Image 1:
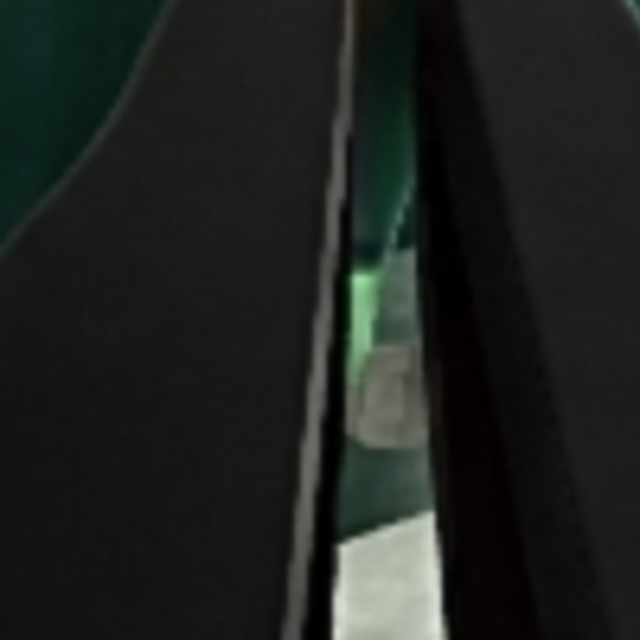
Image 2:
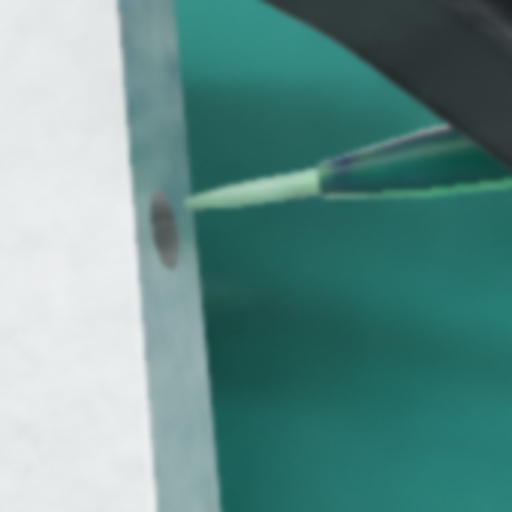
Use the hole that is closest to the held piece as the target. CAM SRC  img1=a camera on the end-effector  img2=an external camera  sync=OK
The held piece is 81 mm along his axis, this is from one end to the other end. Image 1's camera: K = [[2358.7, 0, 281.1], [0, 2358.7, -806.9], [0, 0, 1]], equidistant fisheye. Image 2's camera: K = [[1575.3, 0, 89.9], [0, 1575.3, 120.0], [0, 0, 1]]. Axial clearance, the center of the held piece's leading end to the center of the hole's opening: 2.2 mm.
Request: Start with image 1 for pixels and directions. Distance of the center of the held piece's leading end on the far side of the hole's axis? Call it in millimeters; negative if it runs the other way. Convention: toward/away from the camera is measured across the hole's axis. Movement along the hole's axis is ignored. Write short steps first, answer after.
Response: Image 1: leading end at (350,380), hole at (390,395)
Image 2: leading end at (186,203), hole at (164,229)
Let g be the gap along the axis, d the offset away from image 1's camera, and s the offset to the right in image 1
s ≈ -2.4 mm
In image 1 it looks 0.7 mm out along the axis: 0.52 g + 0.85 d + 0.01 s = 0.7
In image 2 it looks 2.5 mm out along the axis: 0.95 g + 0.2 d - 0.22 s = 2.5
Solving: g = 2.2 mm, d = -0.5 mm
Answer: -0.5
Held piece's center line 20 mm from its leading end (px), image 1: (367,174)
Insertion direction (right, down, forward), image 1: [-0.02, 0.87, 0.49]
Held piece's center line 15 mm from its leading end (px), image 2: (342,177)
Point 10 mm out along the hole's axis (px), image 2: (266,210)
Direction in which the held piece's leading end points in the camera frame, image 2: [-0.93, 0.18, 0.31]
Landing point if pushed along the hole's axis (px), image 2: (164,207)
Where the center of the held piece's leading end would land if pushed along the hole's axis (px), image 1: (349,398)
